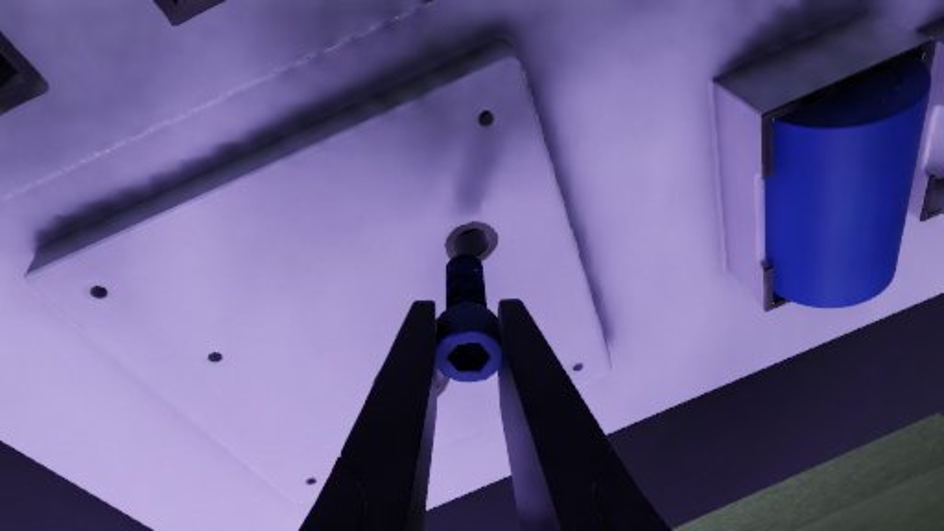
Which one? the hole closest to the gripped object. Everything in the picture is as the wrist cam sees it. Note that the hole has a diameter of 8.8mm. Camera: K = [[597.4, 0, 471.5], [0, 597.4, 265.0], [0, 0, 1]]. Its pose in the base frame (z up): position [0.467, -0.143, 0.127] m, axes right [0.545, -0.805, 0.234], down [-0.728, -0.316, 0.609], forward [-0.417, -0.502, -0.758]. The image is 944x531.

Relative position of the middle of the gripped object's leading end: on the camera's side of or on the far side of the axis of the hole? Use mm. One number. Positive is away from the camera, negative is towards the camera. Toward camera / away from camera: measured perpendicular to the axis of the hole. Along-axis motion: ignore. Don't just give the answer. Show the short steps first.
Leading end at (464, 268), hole at (471, 243)
Gap along the axis ≈ 13.6 mm
Pushed straight in, it lands at (451, 232)
Its miss has a component of 17.6 px towards the camera
Scale that way ≈ 3.33 px/mm
Offset = 17.6 / 3.33 = 5.3 mm
Answer: -5.3
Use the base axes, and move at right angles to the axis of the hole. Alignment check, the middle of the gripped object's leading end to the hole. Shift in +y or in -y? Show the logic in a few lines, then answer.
Move right ≈ 3.6 mm, along [0.77, -0.64, 0.00]
Move away from the camera ≈ 5.3 mm, along [-0.64, -0.77, 0.00]
y: 3.6 × -0.64 + 5.3 × -0.77 = -6.4 mm
Answer: -y
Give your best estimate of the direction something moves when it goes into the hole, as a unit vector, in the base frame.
[0.00, 0.00, -1.00]
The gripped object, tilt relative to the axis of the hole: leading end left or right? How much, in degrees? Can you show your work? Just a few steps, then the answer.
Leading end at (464, 268)
20 mm back along its center line: (465, 327)
If it were straight, that would be at (487, 332)
The difference has a component of 19.2 px left
At about 5.25 px/mm, that's 19.2 / 5.25 = 3.7 mm
Its tail end leans asin(3.7 / 20) = 11° that way, so its leading end points right
Answer: 11° right
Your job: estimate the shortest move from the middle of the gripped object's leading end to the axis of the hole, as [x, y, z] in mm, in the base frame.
[-0.6, -6.3, 0.0]
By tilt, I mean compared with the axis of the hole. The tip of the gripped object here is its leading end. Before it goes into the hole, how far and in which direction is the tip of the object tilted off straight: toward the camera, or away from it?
8° away from the camera
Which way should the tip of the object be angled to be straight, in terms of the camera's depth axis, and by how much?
Toward the camera, 8°
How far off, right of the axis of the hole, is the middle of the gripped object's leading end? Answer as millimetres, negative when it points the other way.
-3.6
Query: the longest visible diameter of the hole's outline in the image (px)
37
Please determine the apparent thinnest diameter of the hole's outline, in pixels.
29
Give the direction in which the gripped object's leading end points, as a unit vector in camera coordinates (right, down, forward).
[-0.02, -0.56, 0.83]
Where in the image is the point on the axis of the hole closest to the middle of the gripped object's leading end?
(485, 279)
